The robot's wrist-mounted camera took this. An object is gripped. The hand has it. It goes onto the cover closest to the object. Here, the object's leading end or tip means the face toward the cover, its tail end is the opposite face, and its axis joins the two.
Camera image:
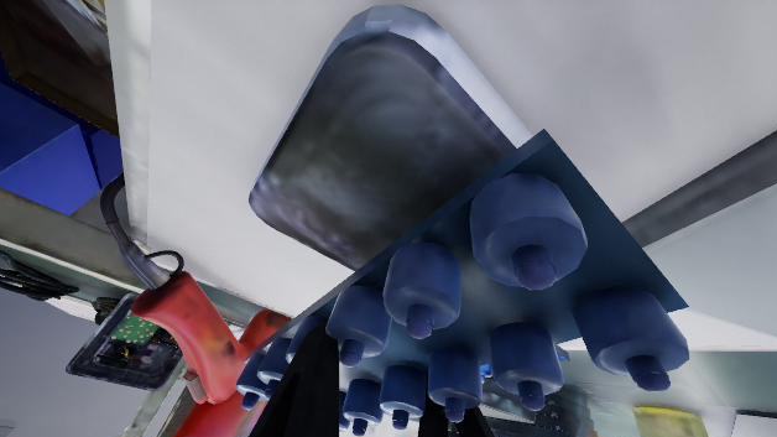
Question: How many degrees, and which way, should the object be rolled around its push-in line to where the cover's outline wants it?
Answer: 2° clockwise.
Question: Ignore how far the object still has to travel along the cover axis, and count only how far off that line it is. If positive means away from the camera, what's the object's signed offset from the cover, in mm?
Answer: +18.0 mm
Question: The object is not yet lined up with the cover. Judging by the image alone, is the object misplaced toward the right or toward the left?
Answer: Toward the right
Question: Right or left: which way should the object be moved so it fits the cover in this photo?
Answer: left
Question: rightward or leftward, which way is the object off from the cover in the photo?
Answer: rightward
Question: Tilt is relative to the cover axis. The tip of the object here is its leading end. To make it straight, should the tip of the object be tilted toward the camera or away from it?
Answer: The tip should be tilted 15° toward the camera.
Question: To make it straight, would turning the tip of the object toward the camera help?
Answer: Yes
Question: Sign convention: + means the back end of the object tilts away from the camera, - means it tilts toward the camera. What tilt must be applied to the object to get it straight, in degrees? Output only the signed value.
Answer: +15
